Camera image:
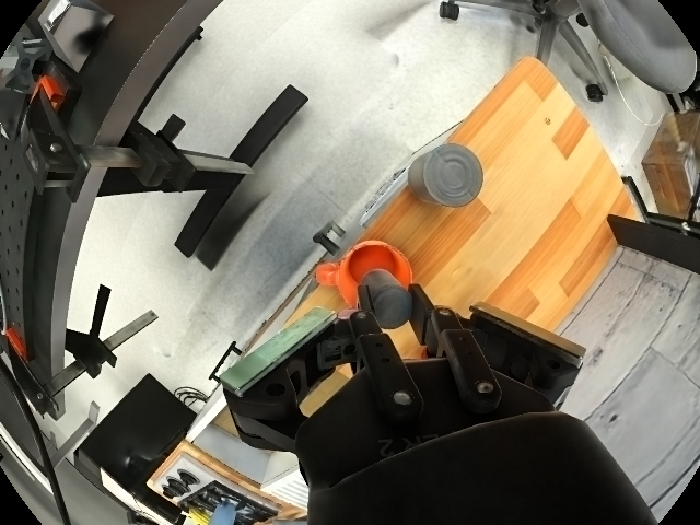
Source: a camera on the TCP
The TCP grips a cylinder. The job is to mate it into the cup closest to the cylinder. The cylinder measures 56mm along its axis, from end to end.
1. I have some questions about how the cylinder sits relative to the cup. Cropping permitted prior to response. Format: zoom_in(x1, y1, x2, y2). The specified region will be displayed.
zoom_in(310, 210, 460, 360)
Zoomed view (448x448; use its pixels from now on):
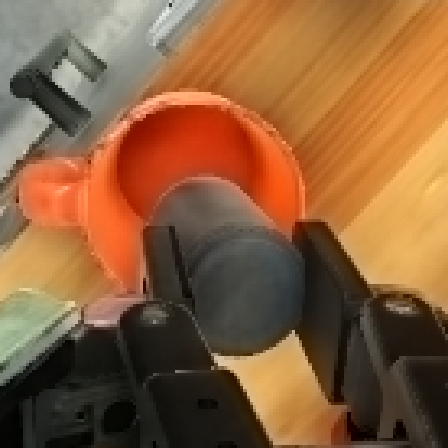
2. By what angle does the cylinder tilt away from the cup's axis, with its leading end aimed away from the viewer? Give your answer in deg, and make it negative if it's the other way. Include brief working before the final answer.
If it were straight, the cylinder would be seen about 20° from end-on
It's seen about 16° from end-on
Its rear end leans 20 - 16 = 4° toward the viewer, so its leading end points away from the viewer
Answer: 4
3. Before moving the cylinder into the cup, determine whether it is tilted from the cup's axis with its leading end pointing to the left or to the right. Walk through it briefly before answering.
Leading end at [203, 229]
50 mm back along its center line: [240, 290]
If it were straight, that would be at [219, 315]
The difference has a component of 24.8 px to the right
At about 5.02 px/mm, that's 24.8 / 5.02 = 4.9 mm
Its rear end leans asin(4.9 / 50) = 6° that way, so its leading end points to the left
Answer: left
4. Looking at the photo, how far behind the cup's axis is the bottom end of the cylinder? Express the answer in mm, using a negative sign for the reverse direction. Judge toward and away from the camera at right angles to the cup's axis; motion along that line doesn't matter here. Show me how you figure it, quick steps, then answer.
Leading end at [203, 229], cup at [193, 209]
Gap along the axis ≈ 2.0 mm
Pushed straight in, it lands at [202, 226]
Its miss has a component of 18.6 px away from the viewer
Scale that way ≈ 3.68 px/mm
Offset = 18.6 / 3.68 = 5.1 mm
Answer: 5.1
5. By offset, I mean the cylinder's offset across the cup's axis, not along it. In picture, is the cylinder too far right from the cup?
Yes
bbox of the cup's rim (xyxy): [87, 105, 296, 306]
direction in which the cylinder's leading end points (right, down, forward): [-0.05, -0.16, 0.99]
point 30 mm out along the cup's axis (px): [200, 252]
